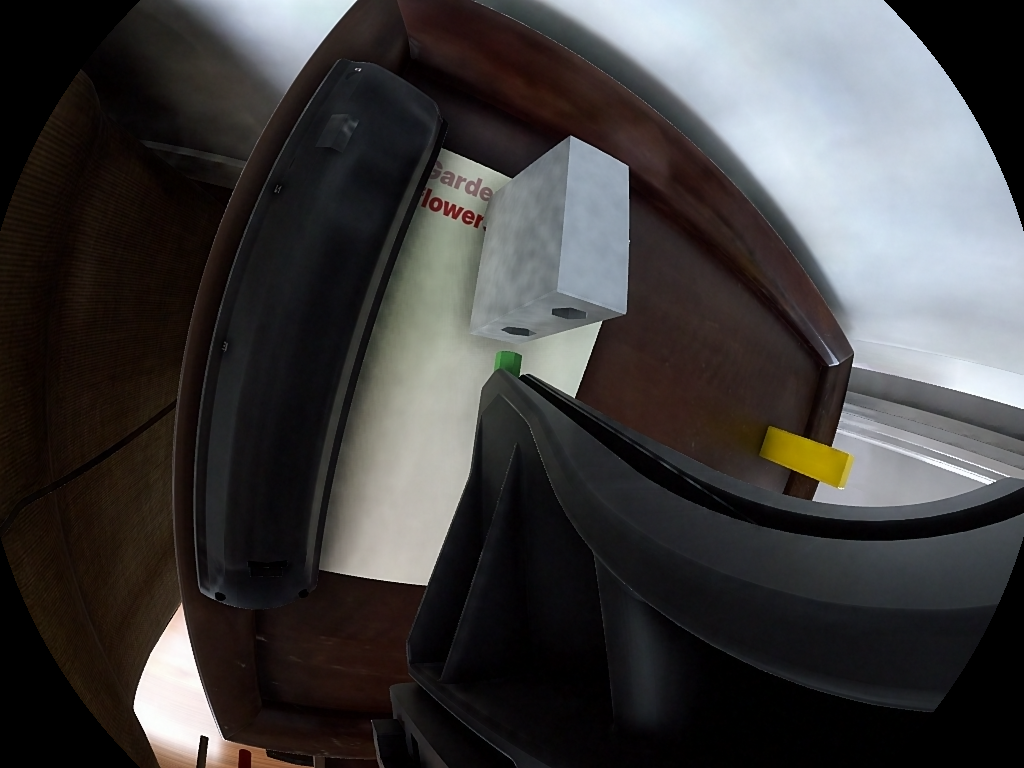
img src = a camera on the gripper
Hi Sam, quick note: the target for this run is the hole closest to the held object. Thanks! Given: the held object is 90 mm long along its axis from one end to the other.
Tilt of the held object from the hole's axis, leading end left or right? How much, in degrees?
0 deg
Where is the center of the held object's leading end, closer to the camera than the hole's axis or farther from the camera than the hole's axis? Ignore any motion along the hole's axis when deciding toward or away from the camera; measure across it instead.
Closer
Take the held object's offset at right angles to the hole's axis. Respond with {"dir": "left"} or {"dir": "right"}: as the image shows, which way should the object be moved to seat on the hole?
{"dir": "right"}
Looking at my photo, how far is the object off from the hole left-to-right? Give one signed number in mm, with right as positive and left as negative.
-2.0 mm
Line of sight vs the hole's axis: 76 deg
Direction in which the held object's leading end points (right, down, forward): [0.13, -0.98, 0.12]
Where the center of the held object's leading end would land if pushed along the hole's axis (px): (512, 328)
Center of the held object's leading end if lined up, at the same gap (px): (515, 356)
